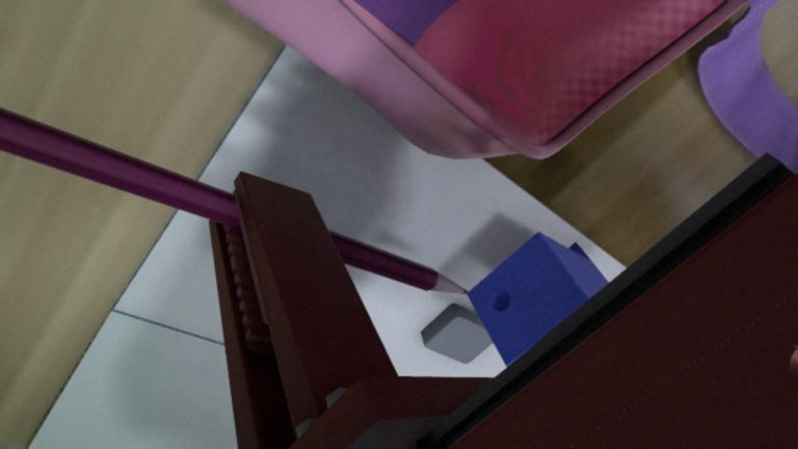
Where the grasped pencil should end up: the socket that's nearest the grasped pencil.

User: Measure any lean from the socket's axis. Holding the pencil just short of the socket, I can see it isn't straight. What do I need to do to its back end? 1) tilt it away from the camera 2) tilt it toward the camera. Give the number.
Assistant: 2
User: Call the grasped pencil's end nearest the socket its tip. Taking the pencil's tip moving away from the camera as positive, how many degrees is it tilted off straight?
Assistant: -7°
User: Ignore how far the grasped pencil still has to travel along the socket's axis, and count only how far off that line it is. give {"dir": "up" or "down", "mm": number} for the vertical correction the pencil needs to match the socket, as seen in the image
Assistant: {"dir": "up", "mm": 1}
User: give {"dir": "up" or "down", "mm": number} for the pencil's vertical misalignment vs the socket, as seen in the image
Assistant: {"dir": "down", "mm": 1}
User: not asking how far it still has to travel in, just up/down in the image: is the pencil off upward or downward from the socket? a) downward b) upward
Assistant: a
